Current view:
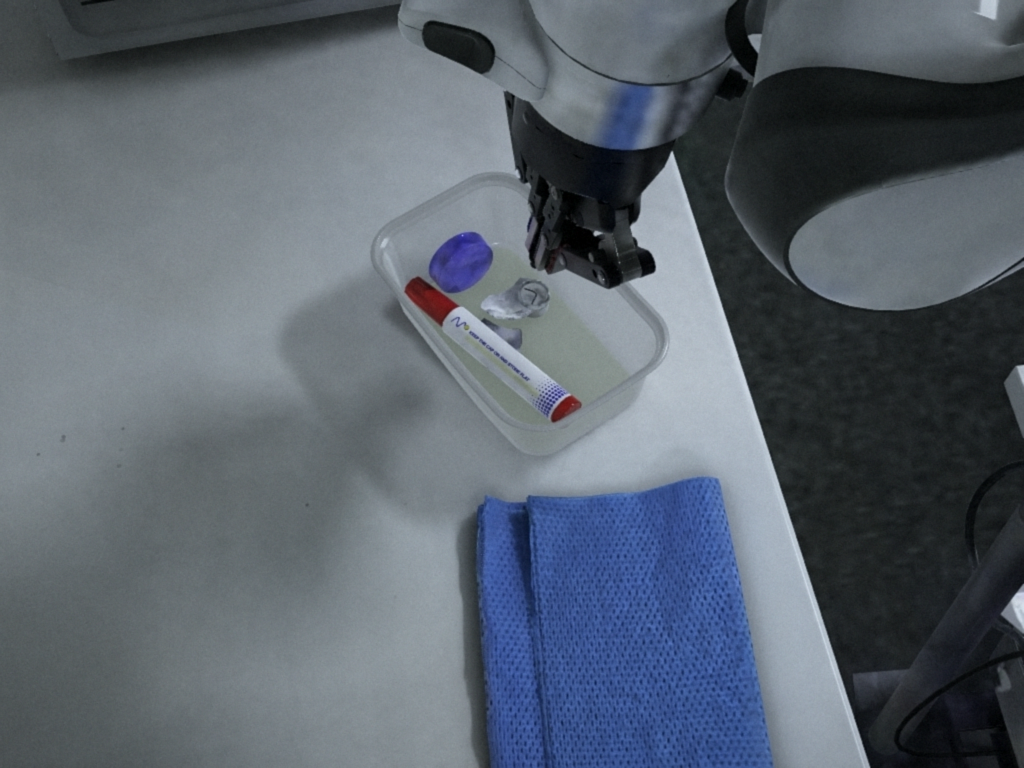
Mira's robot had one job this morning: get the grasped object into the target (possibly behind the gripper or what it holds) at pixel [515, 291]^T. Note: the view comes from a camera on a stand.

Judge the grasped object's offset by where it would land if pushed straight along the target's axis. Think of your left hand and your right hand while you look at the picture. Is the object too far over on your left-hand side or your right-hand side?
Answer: It's too far over on the right-hand side.
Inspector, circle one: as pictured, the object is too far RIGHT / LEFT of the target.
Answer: Right
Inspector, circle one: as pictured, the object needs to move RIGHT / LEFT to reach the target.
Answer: Left
